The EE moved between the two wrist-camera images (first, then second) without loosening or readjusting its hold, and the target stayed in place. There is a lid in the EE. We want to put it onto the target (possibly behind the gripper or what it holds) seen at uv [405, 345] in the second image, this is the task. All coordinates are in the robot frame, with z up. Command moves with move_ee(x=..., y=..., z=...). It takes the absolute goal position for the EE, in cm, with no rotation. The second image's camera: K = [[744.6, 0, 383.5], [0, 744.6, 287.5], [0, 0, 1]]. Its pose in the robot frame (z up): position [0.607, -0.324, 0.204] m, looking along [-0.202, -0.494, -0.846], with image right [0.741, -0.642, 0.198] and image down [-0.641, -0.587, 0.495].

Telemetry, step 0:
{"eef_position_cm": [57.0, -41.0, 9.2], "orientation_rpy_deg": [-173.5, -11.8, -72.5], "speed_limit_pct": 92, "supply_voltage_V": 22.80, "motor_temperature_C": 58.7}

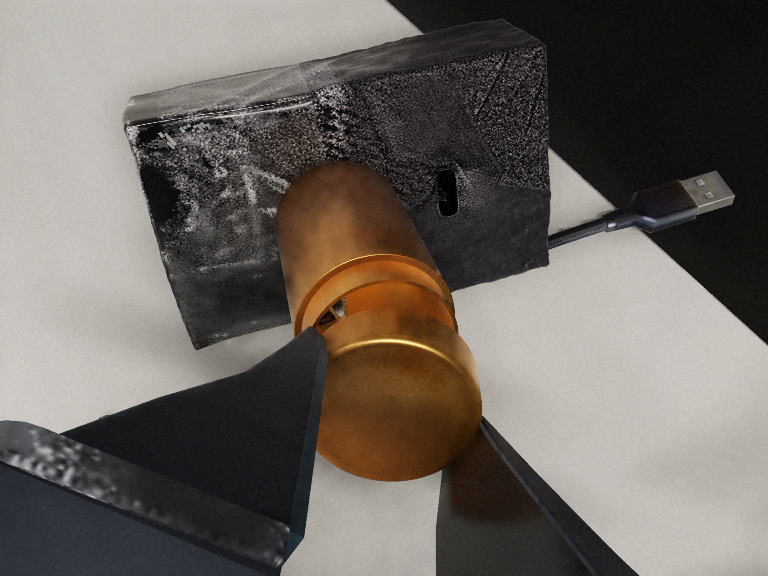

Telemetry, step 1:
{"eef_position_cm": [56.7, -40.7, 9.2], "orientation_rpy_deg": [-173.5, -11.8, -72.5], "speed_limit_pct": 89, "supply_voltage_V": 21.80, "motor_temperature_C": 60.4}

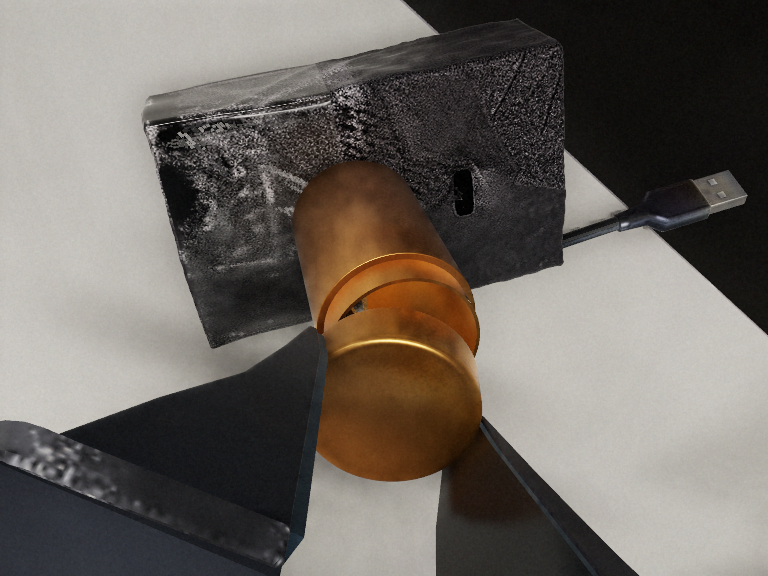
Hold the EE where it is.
move_ee(x=56.7, y=-40.7, z=9.2)
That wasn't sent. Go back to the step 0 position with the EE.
move_ee(x=57.0, y=-41.0, z=9.2)
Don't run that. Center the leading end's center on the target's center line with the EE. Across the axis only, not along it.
move_ee(x=57.3, y=-40.7, z=9.2)
